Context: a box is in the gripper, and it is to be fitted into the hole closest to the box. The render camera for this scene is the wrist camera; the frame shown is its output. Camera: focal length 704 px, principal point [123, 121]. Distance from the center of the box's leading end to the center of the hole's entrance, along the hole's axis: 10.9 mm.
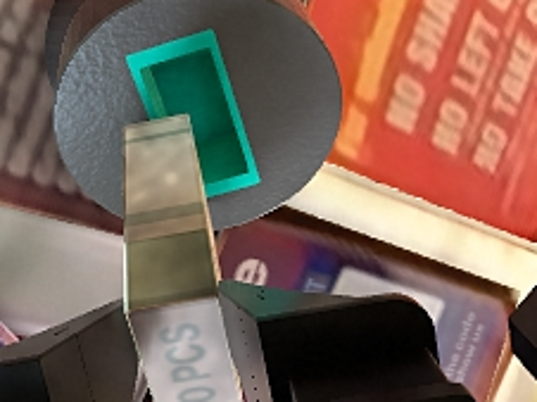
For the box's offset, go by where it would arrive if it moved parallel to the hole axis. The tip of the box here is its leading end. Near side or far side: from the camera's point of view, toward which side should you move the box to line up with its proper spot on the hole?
Near side
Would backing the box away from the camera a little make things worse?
Yes
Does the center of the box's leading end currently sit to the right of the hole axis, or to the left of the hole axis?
left
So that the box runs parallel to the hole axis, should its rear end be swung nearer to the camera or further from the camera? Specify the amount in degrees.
0°
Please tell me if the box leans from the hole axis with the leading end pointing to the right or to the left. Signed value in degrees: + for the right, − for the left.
0
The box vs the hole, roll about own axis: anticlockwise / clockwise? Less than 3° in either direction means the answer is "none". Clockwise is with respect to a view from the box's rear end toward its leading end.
clockwise
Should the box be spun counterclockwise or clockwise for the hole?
Counterclockwise
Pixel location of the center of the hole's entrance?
[196, 123]
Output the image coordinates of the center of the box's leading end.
[169, 180]
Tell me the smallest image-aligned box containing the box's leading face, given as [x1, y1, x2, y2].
[121, 112, 213, 240]
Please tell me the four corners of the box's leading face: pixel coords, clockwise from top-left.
[121, 125], [188, 112], [213, 229], [153, 240]
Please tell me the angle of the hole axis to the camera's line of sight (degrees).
33°
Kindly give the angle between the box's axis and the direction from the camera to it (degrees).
38°
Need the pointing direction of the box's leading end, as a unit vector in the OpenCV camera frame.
[-0.01, -0.54, 0.84]
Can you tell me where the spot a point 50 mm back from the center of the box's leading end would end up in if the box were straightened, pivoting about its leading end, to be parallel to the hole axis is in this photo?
[179, 278]
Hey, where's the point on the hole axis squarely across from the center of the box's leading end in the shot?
[199, 139]
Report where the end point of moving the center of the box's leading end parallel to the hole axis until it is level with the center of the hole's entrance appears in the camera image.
[168, 163]
